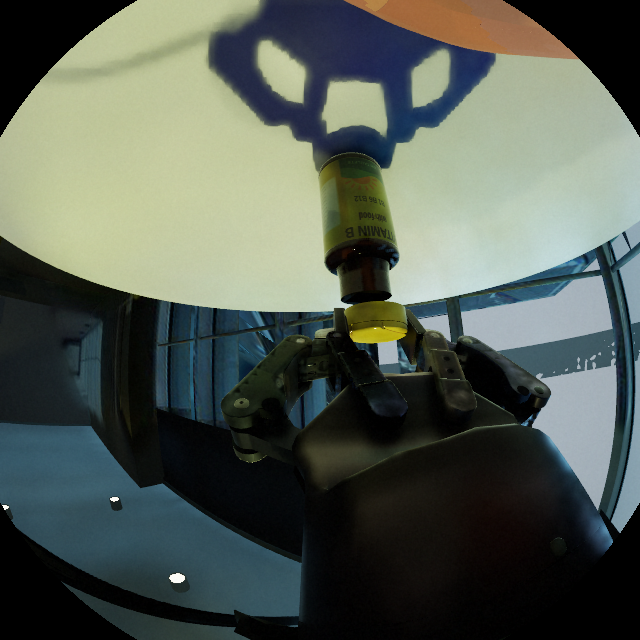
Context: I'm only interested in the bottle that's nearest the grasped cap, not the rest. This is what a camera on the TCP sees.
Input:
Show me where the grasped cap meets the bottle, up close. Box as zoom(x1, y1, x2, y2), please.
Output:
zoom(310, 260, 420, 370)
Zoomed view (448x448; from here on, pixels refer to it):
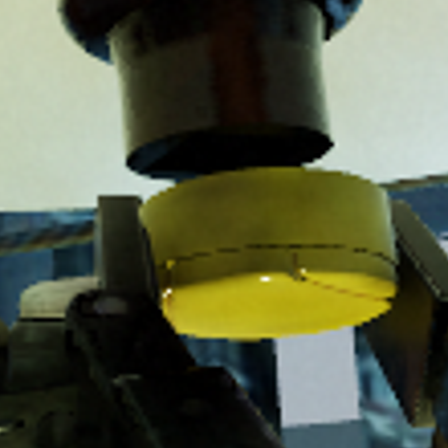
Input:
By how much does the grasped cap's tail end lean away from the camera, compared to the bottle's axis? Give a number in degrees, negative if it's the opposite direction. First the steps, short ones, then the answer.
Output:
If it were straight, the grasped cap would be seen about 78° from end-on
It's seen about 73° from end-on
Its tail end leans 78 - 73 = 5° closer to the camera, so its leading end points farther from the camera
=> -5
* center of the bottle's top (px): (229, 155)
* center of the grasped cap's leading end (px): (263, 210)
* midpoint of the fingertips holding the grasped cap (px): (249, 250)
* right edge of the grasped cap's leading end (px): (387, 202)
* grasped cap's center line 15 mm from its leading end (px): (268, 304)
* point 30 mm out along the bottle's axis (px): (246, 352)
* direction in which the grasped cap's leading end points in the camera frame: [0.00, -0.96, 0.27]
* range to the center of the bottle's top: 15.9 cm
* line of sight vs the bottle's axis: 75°
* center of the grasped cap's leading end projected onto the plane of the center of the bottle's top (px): (258, 163)
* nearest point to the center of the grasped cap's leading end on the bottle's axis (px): (233, 204)
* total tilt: 5°
